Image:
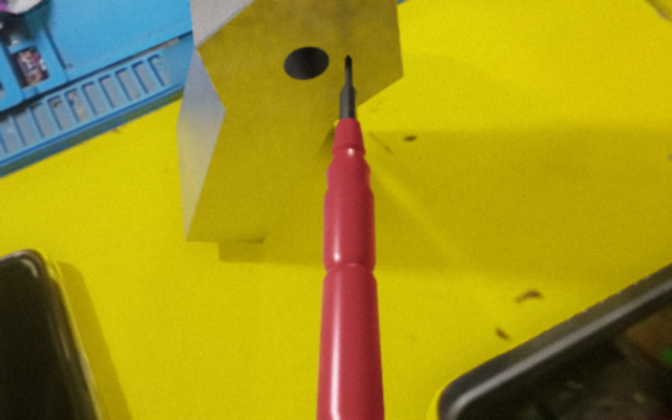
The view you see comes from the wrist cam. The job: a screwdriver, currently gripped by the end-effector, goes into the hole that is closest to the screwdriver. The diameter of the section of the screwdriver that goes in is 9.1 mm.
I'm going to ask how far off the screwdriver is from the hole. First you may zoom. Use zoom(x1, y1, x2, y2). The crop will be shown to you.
zoom(240, 0, 430, 190)
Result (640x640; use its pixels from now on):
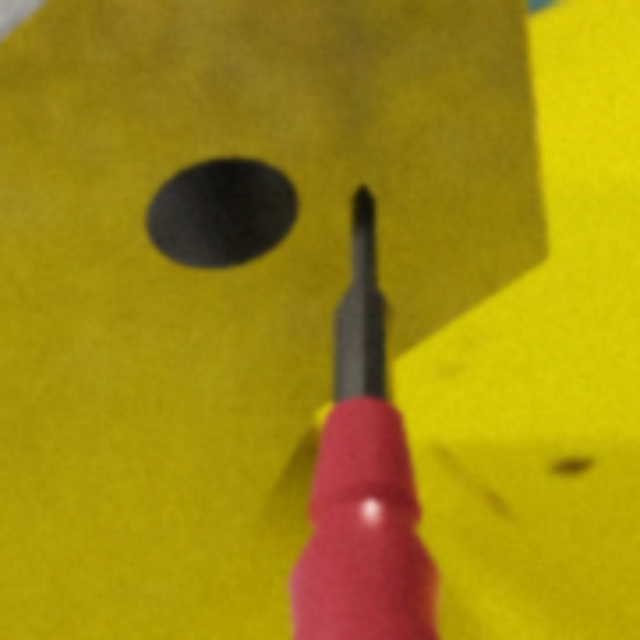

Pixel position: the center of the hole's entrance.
x=222, y=214

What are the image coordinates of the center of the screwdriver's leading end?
x=362, y=183

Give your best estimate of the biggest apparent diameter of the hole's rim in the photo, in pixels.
156

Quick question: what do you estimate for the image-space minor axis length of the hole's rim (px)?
110

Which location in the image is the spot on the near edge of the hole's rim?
x=206, y=160

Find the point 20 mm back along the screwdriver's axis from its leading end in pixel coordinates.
x=364, y=422

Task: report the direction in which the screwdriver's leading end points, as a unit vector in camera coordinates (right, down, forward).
[0.00, -0.86, 0.51]

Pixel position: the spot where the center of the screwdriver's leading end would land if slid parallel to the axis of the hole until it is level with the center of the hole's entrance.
x=357, y=161

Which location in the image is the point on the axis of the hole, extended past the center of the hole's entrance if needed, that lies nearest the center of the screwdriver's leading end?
x=227, y=236

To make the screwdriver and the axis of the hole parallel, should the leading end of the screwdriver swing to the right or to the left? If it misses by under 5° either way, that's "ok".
Left

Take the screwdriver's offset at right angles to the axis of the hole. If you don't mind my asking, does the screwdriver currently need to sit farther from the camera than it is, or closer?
farther

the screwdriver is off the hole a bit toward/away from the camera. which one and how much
toward, 1.8 mm
